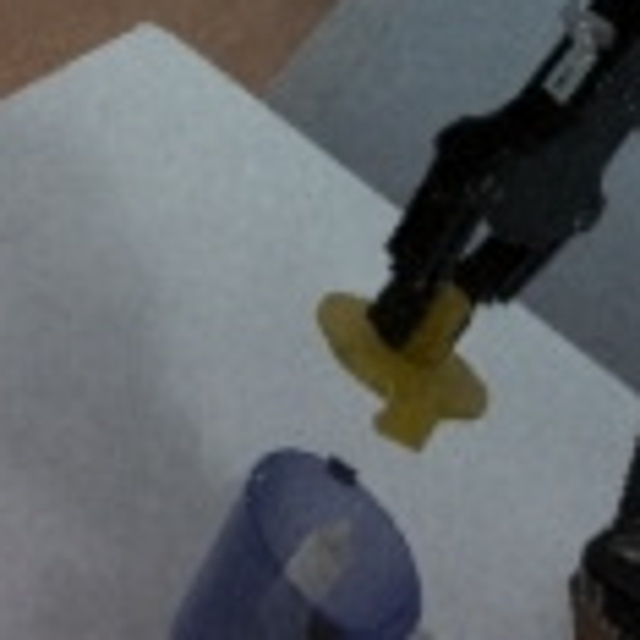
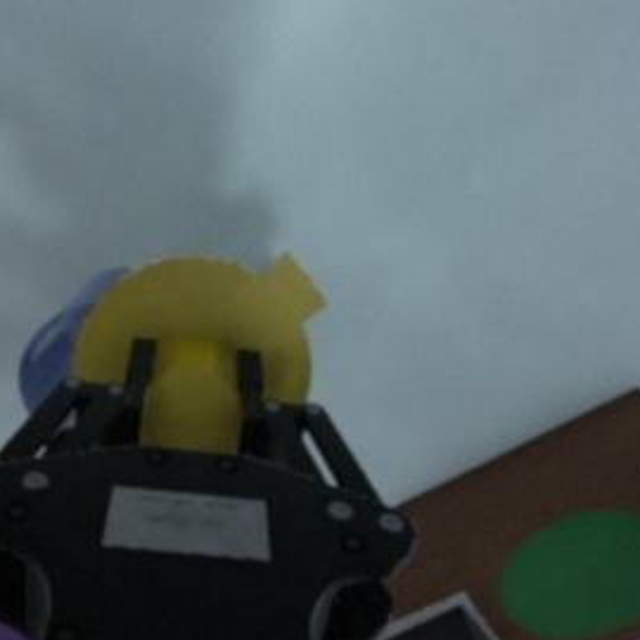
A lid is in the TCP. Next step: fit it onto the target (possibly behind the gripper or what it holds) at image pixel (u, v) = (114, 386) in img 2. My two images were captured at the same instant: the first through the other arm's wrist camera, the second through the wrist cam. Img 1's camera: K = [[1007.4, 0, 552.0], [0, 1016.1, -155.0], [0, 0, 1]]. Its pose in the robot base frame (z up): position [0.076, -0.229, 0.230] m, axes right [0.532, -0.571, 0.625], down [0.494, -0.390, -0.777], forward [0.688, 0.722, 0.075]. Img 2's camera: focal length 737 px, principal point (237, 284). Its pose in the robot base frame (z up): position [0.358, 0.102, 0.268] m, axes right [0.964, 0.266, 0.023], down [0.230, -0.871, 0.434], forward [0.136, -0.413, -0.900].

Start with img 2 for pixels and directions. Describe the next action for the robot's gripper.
Tilt the lid's rear end 10° away from the viewer, pivoting on its leading end. Move the lid 24.1 mm to the left and 33.5 mm away from the viewer. Then slide it straight on.
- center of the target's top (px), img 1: (337, 538)
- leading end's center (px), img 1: (387, 381)
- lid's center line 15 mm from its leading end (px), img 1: (409, 341)
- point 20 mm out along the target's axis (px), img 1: (378, 484)
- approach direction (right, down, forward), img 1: [-0.63, 0.78, -0.07]
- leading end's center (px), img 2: (193, 358)
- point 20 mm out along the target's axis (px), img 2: (106, 420)
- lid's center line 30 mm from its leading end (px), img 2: (191, 400)
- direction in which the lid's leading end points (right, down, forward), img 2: [-0.04, -0.27, 0.96]
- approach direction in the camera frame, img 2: [-0.02, -0.43, 0.90]
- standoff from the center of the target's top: 28.5 mm
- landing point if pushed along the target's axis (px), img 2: (196, 314)
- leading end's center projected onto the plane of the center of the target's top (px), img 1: (335, 448)
